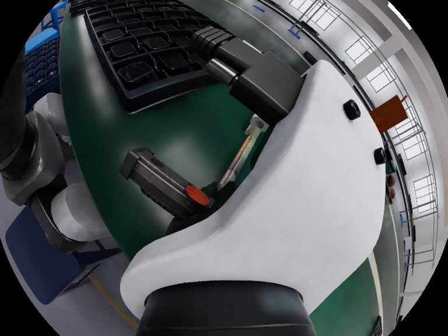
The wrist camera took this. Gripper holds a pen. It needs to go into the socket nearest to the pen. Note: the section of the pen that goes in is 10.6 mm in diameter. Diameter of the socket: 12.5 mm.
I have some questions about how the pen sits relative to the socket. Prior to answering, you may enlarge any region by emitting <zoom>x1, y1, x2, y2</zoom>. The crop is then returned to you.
<zoom>210, 80, 310, 180</zoom>
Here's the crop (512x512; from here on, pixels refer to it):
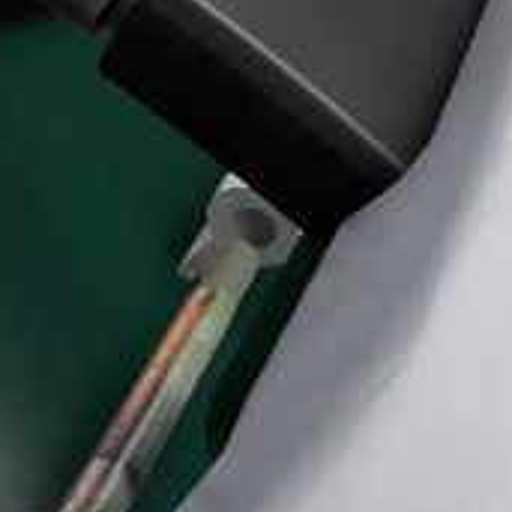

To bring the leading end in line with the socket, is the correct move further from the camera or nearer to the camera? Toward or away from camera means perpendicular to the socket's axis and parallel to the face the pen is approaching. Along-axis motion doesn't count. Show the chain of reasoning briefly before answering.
Leading end at (241, 253), socket at (252, 227)
Gap along the axis ≈ 18.4 mm
Pushed straight in, it lands at (265, 209)
Its miss has a component of 21.8 px nearer to the camera
Scale that way ≈ 3.05 px/mm
Offset = 21.8 / 3.05 = 7.1 mm
Answer: Further

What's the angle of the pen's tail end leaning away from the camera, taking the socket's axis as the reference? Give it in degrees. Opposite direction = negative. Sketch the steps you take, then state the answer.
If it were straight, the pen would be seen about 42° from end-on
It's seen about 47° from end-on
Its tail end leans 47 - 42 = 5° further from the camera, so its leading end points nearer to the camera
Answer: 5

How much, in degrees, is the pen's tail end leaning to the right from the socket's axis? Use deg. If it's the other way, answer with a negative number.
-1
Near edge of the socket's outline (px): (262, 210)
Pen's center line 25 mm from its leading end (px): (198, 327)
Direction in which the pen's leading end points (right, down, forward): [0.48, -0.77, 0.43]
